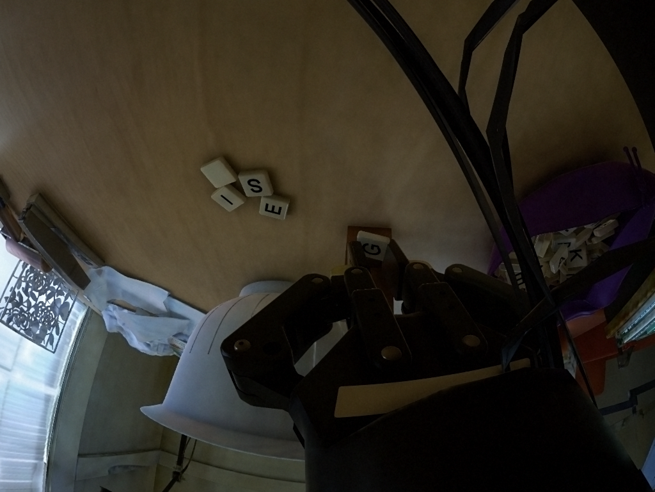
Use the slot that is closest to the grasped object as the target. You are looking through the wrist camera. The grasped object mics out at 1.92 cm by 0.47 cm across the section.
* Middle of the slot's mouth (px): (369, 263)
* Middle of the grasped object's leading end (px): (371, 255)
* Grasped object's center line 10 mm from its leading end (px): (372, 246)
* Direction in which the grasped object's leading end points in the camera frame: [0.05, 0.61, 0.79]
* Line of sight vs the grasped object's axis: 36°
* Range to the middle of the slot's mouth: 18.7 cm
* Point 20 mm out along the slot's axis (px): (372, 245)
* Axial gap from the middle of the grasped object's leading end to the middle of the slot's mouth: 9.3 mm
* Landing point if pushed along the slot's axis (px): (369, 263)
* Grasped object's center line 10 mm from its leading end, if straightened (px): (372, 246)
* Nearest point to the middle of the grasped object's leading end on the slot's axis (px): (370, 255)
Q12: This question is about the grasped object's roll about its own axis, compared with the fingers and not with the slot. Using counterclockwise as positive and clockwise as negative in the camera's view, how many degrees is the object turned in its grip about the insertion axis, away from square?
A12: -23°
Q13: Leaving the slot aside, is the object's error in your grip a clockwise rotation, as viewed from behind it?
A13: Yes
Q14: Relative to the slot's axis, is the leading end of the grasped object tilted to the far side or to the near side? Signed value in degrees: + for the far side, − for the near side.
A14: -1
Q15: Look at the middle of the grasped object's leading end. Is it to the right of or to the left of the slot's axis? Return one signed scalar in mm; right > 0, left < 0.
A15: 0.4
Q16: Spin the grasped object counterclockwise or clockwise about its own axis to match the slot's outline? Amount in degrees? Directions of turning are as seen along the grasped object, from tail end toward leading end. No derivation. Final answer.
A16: 14° counterclockwise
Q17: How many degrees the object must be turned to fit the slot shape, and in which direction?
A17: 14° counterclockwise
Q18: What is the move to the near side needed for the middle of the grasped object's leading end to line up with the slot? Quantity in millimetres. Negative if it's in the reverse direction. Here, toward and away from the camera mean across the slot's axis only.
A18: 0.0
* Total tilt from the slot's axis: 1°
